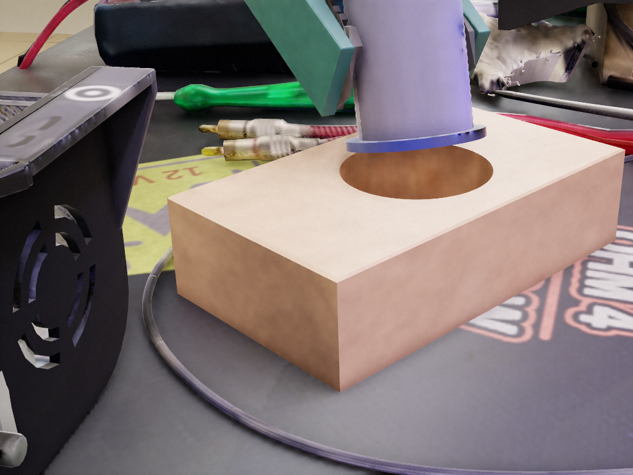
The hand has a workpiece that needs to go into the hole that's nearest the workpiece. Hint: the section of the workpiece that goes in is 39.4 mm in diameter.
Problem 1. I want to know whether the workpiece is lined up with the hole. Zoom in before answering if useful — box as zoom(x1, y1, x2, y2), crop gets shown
zoom(230, 0, 530, 300)
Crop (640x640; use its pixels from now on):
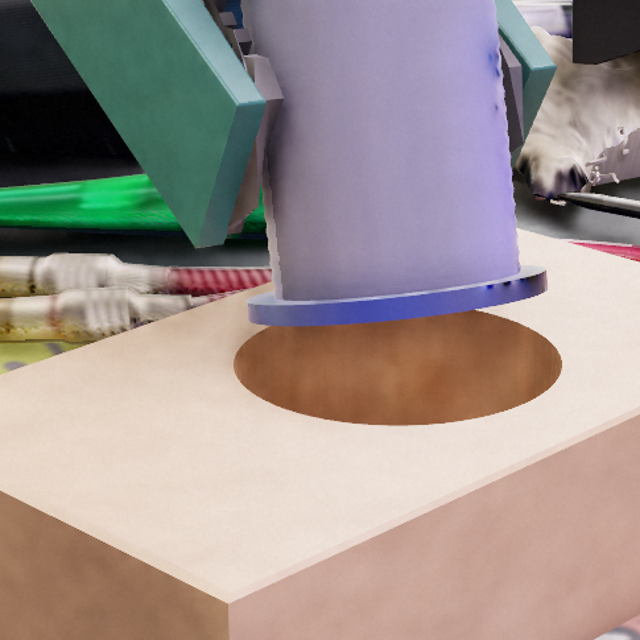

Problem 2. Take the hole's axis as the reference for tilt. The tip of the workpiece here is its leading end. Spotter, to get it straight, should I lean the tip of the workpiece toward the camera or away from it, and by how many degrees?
Away from the camera, 14.4°

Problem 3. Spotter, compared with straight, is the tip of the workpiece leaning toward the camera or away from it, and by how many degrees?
Toward the camera, 14.4°

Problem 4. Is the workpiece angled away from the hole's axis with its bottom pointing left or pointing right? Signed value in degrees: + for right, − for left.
5.9

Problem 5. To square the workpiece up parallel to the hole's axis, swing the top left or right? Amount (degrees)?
5.9° right

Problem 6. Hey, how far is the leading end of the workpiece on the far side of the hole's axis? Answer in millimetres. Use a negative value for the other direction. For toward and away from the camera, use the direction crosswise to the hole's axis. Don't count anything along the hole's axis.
-0.2

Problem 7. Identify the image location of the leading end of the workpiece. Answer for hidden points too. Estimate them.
(396,303)

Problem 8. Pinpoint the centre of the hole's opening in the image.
(396,359)

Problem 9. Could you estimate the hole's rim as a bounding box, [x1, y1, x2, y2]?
[234, 302, 562, 425]

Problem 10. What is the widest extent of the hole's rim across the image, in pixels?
328

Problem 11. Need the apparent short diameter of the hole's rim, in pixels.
123

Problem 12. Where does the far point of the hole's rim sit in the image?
(396,302)

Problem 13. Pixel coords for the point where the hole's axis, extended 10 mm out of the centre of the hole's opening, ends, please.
(396,288)

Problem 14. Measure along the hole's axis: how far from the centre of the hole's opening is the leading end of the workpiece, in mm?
8.1 mm

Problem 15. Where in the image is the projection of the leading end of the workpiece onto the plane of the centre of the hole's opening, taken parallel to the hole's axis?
(396,360)

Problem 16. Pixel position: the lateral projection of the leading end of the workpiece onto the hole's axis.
(396,302)

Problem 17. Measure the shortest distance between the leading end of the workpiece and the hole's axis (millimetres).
0.2
